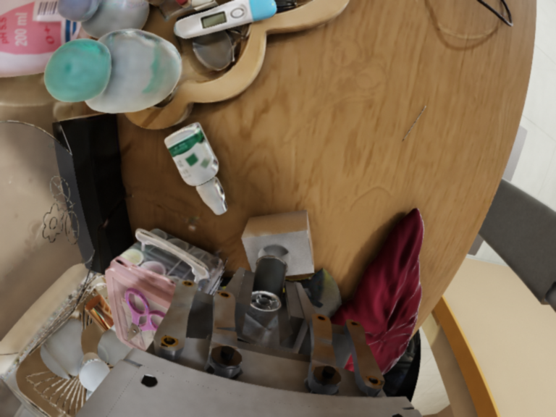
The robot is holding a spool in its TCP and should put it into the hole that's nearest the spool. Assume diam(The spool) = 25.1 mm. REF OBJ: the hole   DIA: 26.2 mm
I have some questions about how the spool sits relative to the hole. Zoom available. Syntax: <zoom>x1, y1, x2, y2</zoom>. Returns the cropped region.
<zoom>220, 220, 330, 330</zoom>
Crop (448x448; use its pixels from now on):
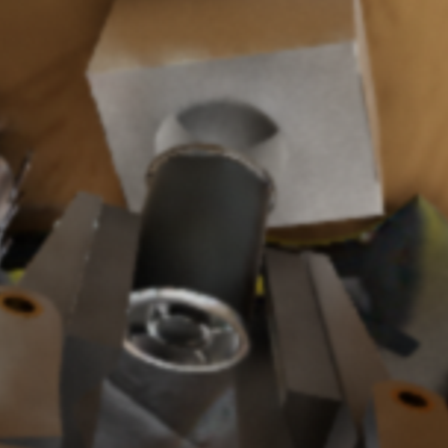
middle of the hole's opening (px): (220, 153)
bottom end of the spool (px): (210, 188)
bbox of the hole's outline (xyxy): [155, 97, 287, 205]
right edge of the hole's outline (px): (286, 164)
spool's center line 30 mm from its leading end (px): (182, 319)
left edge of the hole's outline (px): (155, 142)
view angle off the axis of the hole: 36°
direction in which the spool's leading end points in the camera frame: [0.14, -0.60, 0.79]
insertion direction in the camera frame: [0.08, -0.41, 0.91]
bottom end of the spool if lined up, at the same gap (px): (215, 186)
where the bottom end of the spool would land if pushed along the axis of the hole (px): (216, 155)
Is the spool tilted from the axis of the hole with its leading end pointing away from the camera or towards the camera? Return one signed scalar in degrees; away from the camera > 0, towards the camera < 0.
-13
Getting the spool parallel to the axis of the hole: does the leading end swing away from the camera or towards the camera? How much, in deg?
away, 13°
